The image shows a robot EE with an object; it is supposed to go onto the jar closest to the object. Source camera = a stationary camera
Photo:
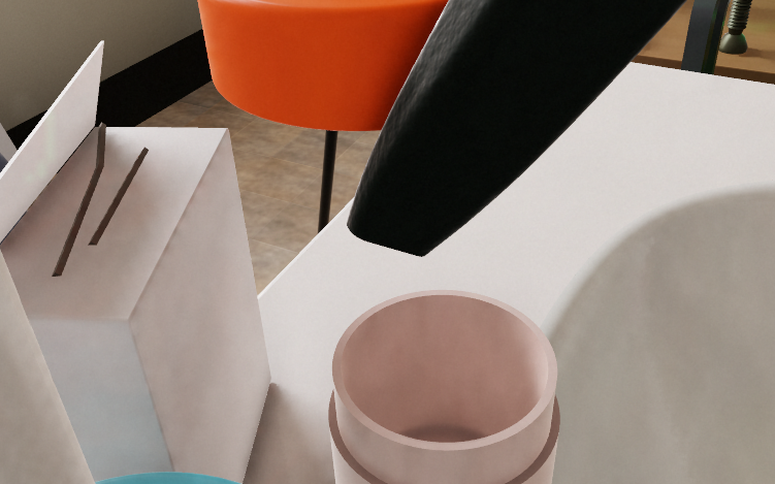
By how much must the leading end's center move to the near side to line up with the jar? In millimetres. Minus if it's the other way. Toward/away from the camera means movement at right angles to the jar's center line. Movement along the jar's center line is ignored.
0
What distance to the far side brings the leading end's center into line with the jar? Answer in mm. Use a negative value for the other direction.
0
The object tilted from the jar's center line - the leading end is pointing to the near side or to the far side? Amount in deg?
0.9° to the near side
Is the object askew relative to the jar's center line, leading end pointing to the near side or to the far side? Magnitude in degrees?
0.9° to the near side
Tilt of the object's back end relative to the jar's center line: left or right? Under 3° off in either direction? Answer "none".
none
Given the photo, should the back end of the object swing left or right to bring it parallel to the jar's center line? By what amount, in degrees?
0.6° right
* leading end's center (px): x=373, y=58
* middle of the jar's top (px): x=443, y=360
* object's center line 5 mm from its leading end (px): x=372, y=30
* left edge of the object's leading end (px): x=215, y=63
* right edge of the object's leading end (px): x=534, y=53
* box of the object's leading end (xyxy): [212, 5, 534, 132]
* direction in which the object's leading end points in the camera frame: [0.04, 0.81, 0.58]
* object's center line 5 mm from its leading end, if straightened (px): x=372, y=30
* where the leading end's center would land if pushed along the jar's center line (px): x=387, y=360
